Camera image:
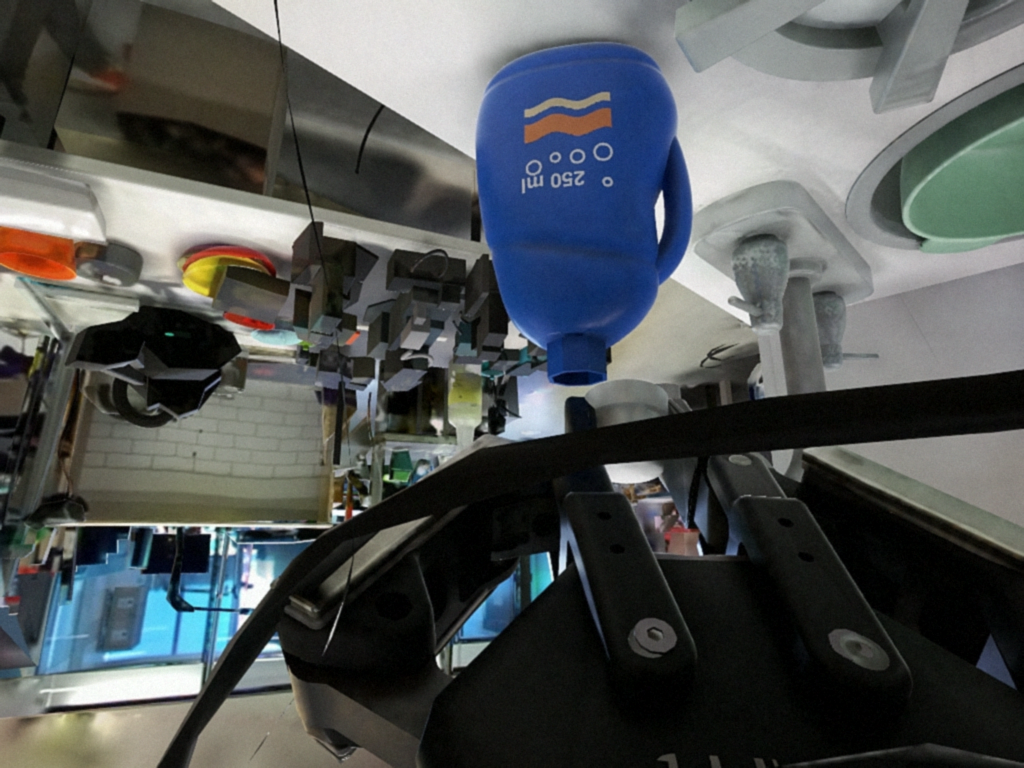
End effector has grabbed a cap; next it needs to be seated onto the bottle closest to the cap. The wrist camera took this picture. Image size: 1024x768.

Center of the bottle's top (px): [577, 378]
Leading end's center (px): [625, 399]
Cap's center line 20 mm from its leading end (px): [629, 461]
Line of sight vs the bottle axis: 74°
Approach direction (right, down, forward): [0.00, -0.97, 0.26]
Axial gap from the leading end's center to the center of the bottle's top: 0.89 cm
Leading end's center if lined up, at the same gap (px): [578, 405]
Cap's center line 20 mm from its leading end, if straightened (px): [629, 465]

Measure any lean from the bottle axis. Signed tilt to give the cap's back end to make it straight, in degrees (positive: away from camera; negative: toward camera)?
+15°

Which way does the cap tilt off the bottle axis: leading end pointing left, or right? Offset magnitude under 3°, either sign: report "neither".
neither

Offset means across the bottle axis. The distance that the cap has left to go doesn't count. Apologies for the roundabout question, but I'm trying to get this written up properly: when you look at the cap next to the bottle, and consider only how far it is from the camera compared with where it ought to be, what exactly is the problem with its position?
It's too close to the camera

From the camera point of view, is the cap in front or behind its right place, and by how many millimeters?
In front, 6.5 mm
